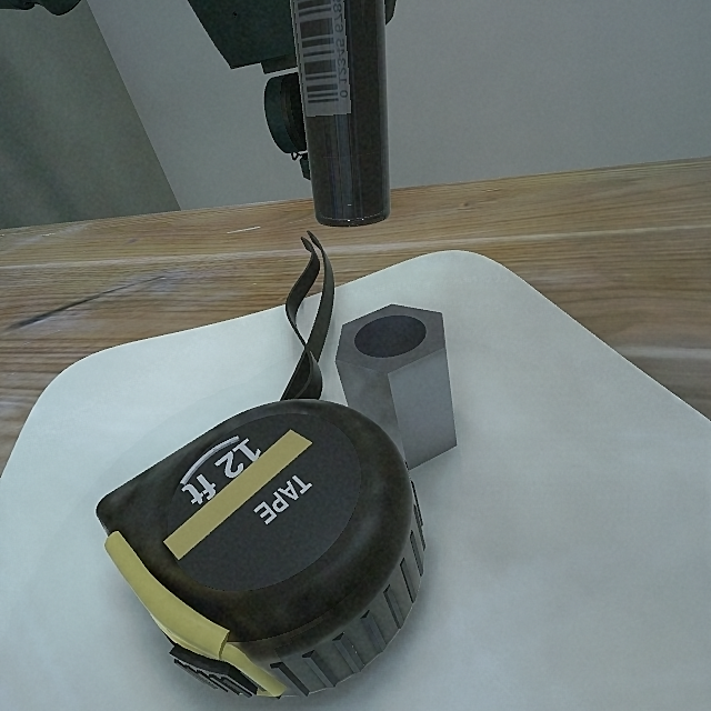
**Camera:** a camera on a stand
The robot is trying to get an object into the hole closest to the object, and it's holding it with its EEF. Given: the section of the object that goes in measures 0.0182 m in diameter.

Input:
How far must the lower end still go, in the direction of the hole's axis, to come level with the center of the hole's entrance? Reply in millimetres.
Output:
36.5 mm
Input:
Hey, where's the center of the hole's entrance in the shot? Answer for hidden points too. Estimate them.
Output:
[389, 335]
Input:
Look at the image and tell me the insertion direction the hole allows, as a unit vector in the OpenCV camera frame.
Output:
[0.20, 0.79, 0.58]
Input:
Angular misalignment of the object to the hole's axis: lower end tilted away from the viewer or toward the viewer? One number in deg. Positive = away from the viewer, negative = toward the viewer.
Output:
-7
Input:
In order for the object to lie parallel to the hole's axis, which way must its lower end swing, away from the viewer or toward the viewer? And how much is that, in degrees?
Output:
7 degrees away
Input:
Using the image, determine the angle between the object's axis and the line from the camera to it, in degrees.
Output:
77
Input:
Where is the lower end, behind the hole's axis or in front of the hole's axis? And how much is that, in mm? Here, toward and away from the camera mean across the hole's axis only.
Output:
2.0 mm in front
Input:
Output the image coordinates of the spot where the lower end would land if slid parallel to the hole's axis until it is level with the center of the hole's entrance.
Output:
[379, 341]
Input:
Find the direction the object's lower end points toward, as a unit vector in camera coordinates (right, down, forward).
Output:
[0.07, 0.87, 0.48]
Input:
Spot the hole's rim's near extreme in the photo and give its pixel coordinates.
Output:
[394, 356]
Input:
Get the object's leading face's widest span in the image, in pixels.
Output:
75
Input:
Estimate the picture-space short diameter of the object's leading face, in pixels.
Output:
17
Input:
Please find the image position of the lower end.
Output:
[353, 219]
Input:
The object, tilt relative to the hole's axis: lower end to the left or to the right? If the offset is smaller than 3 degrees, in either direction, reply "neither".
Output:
Left
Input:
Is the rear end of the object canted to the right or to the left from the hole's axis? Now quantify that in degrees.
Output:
8 degrees right
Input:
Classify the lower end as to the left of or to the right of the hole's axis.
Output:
Left
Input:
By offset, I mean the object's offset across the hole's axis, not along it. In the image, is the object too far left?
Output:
Yes
